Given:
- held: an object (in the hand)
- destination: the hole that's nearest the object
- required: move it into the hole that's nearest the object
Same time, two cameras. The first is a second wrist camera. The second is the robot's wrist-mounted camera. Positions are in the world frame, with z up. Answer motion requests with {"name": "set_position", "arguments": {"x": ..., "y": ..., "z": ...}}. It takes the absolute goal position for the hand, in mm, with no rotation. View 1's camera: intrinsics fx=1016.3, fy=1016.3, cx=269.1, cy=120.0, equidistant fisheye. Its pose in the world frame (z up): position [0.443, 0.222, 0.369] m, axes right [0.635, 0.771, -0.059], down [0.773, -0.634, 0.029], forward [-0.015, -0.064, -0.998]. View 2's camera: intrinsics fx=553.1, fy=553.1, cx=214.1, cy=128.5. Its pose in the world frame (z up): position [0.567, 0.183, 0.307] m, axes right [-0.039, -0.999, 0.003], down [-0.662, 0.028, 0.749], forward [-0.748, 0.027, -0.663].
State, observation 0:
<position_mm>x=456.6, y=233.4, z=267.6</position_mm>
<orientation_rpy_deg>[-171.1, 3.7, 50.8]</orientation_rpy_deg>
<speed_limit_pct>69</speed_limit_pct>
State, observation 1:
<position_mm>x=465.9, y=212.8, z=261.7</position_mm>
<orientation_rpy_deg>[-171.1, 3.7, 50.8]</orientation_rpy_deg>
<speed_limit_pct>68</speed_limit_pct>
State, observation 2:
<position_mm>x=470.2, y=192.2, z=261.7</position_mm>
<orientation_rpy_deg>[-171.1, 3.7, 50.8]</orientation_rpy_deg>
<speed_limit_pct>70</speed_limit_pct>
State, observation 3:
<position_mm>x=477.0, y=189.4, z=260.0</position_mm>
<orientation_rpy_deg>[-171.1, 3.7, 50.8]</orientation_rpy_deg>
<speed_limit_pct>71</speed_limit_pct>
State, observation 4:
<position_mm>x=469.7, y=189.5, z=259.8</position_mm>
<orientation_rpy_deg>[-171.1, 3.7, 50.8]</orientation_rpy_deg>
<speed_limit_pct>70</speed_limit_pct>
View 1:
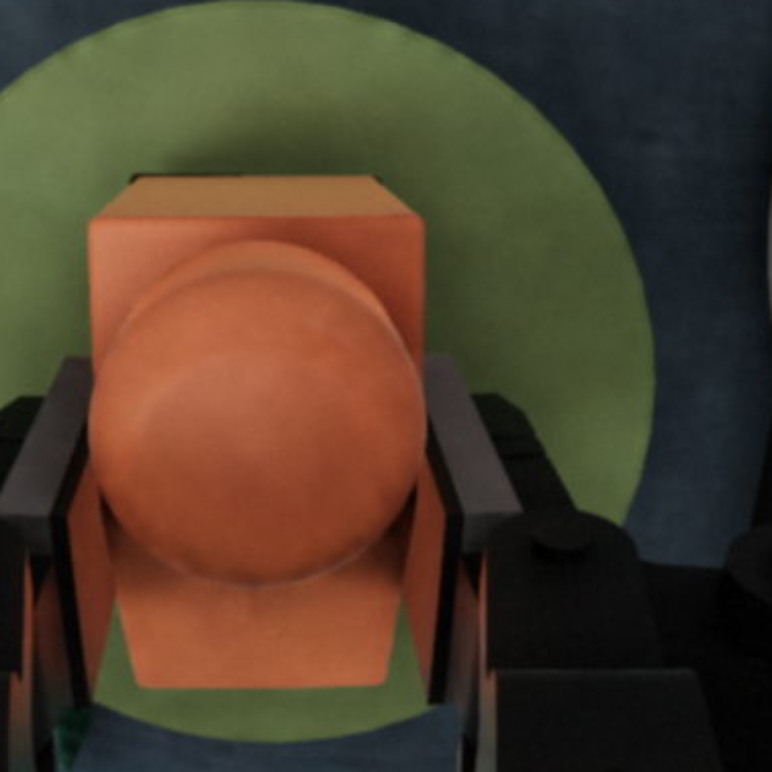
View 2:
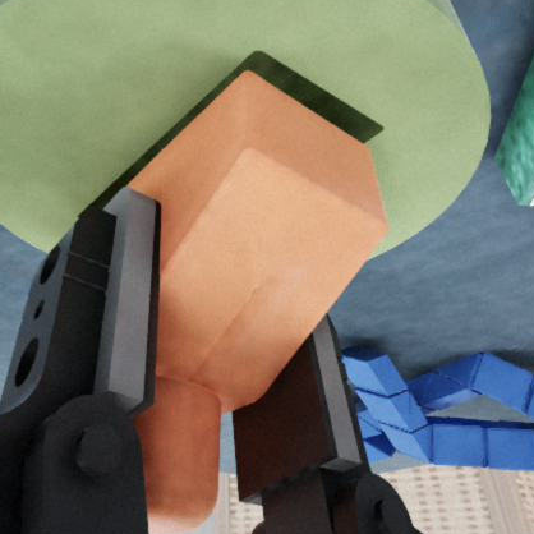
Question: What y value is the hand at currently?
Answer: 189.5
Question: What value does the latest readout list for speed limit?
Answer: 70%
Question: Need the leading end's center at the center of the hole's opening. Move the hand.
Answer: {"name": "set_position", "arguments": {"x": 470.1, "y": 187.8, "z": 255.7}}
